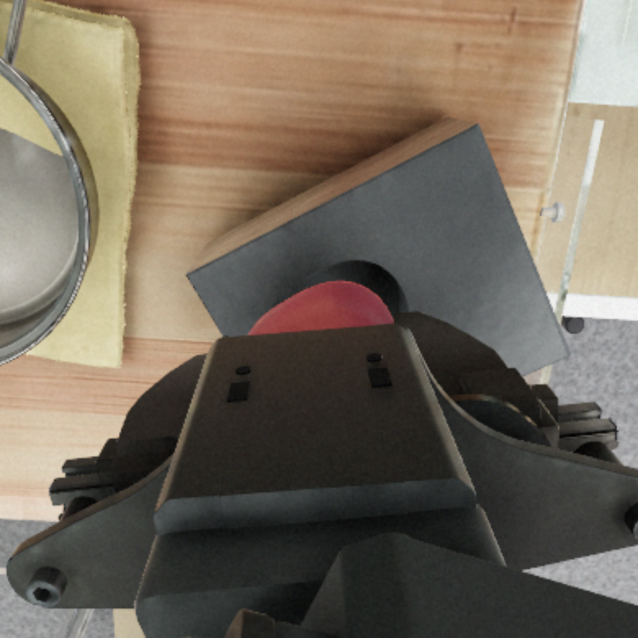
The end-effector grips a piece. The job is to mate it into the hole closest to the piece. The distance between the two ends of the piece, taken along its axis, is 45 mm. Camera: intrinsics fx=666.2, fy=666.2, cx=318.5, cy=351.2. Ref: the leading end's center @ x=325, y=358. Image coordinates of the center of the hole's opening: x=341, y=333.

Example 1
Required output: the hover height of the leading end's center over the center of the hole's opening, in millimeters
17.6
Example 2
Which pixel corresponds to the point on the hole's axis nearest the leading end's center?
x=343, y=356
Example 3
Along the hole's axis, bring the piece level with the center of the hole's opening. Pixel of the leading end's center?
x=323, y=335
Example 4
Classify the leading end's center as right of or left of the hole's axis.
Left
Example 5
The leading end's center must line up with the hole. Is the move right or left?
Right
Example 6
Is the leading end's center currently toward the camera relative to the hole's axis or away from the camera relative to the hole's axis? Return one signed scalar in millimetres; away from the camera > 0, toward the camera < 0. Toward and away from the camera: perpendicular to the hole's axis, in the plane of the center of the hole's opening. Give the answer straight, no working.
0.1
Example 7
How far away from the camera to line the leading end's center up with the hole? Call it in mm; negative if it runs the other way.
-0.1
